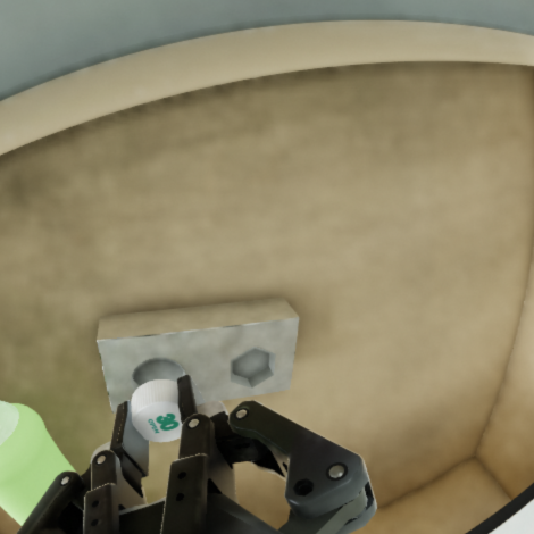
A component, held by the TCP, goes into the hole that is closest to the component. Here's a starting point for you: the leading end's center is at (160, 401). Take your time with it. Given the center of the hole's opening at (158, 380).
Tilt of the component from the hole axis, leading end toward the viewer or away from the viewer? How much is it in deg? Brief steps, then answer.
If it were straight, the component would be seen about 42° from end-on
It's seen about 44° from end-on
Its rear end leans 44 - 42 = 2° away from the viewer, so its leading end points toward the viewer
Answer: toward, 2°
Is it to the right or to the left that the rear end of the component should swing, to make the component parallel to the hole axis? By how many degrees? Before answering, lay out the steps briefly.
Leading end at (160, 401)
10 mm back along its center line: (162, 415)
If it were straight, that would be at (162, 414)
The difference has a component of 0.2 px to the left
At about 2.04 px/mm, that's 0.2 / 2.04 = 0.1 mm
Its rear end leans asin(0.1 / 10) = 1° that way, so its leading end points to the right
Answer: right, 1°
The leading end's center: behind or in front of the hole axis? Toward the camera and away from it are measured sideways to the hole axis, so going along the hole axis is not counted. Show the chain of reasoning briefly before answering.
Leading end at (160, 401), hole at (158, 380)
Gap along the axis ≈ 22.3 mm
Pushed straight in, it lands at (157, 374)
Its miss has a component of 5.6 px toward the viewer
Scale that way ≈ 1.38 px/mm
Offset = 5.6 / 1.38 = 4.1 mm
Answer: in front
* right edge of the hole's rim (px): (186, 377)
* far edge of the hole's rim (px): (161, 400)
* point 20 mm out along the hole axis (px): (161, 403)
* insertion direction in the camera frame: [-0.15, -0.42, 0.89]
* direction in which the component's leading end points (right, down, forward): [-0.15, -0.45, 0.88]
